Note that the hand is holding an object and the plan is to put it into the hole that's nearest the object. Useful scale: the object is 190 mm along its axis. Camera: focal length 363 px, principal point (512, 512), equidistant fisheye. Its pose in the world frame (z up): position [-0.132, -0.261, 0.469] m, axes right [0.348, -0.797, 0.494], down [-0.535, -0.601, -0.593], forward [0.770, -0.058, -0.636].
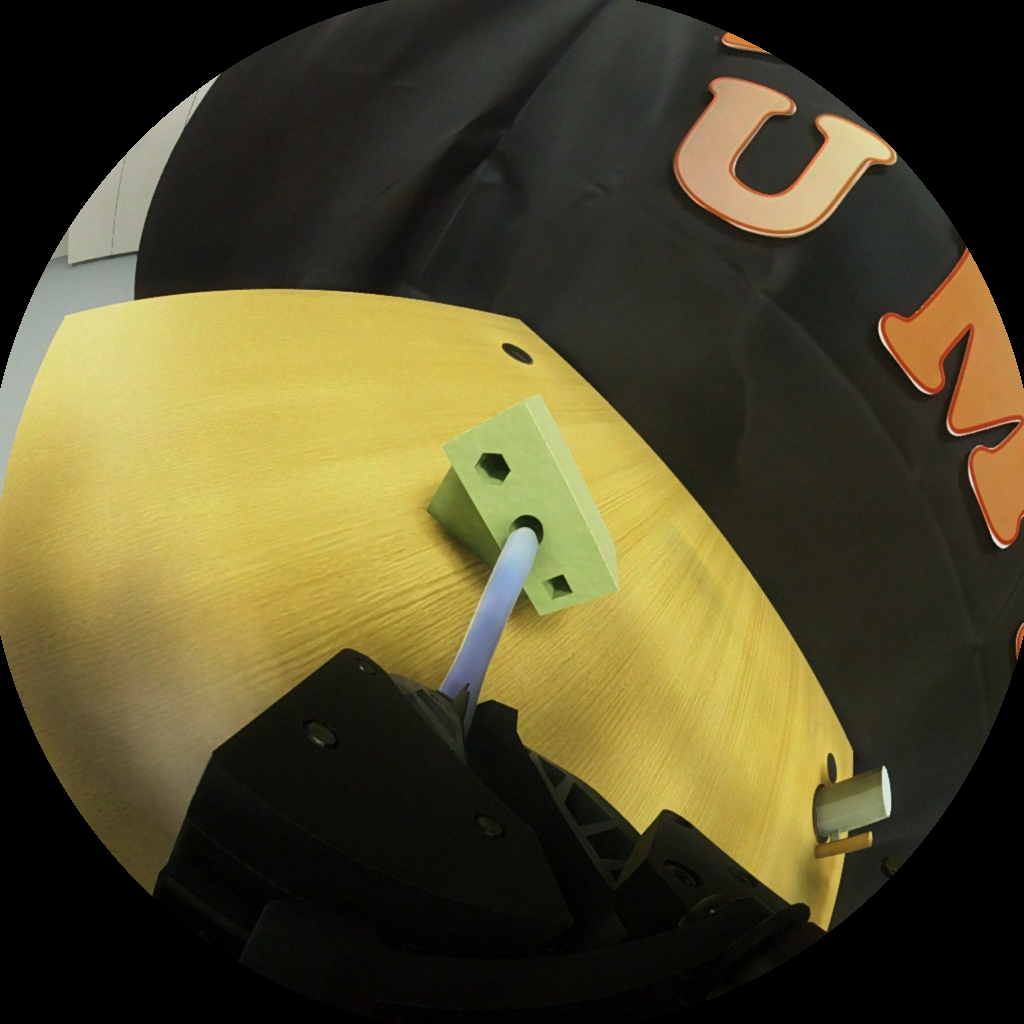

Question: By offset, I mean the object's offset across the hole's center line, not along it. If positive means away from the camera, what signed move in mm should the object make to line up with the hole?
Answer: -2.4 mm
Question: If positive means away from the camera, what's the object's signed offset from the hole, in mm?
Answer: +2.4 mm
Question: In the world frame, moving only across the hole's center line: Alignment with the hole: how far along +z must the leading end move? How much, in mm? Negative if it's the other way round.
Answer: 2.1
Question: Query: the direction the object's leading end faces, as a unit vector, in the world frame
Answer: [0.99, 0.04, -0.13]
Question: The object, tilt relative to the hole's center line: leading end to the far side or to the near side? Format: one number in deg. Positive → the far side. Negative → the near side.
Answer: -8
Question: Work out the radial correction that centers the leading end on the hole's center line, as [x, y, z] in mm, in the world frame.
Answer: [0.5, 1.2, 2.1]
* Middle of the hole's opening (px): (526, 531)
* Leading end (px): (525, 537)
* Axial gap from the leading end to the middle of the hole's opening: 1.5 mm
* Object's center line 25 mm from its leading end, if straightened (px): (514, 563)
